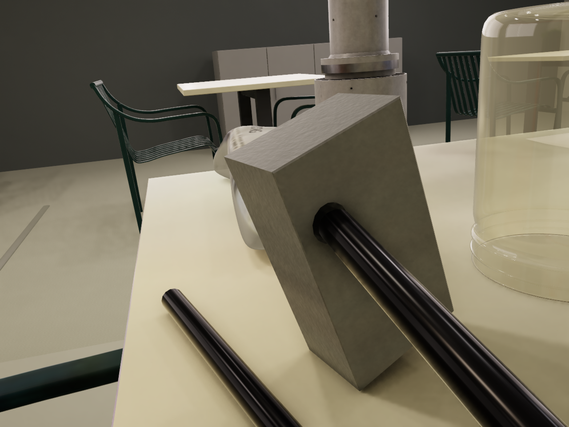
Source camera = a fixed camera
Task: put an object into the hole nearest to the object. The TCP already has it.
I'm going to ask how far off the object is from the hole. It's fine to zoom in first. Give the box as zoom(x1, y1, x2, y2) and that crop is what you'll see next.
zoom(240, 110, 450, 320)
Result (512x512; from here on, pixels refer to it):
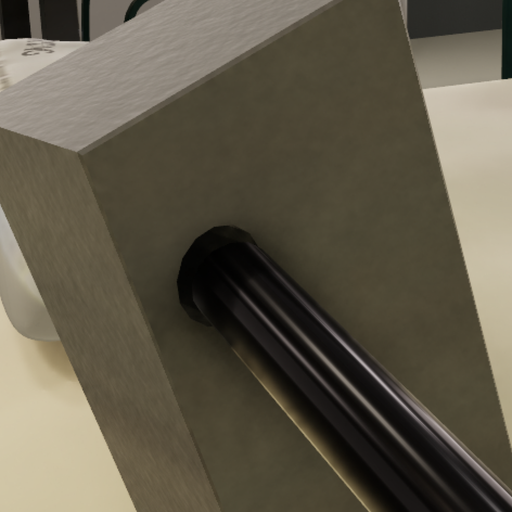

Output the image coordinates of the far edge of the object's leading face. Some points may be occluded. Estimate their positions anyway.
[264, 295]

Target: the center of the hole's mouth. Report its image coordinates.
[220, 276]

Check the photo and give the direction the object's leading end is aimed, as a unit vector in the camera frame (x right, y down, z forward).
[-0.33, -0.43, 0.84]

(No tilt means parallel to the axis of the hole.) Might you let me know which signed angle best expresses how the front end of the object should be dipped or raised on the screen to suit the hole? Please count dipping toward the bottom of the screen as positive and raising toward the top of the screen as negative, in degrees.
+15°

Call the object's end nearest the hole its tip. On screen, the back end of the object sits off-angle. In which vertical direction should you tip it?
Up

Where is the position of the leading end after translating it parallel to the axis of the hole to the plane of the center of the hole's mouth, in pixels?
[224, 278]

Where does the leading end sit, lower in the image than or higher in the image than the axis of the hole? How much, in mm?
lower, 0.1 mm

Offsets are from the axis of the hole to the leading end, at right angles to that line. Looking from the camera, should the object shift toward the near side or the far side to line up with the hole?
Near side

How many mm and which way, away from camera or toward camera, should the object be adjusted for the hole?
0.7 mm toward the camera.

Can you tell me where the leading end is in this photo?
[232, 281]

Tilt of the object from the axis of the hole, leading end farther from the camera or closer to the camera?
farther

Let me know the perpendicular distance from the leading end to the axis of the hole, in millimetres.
0.7 mm
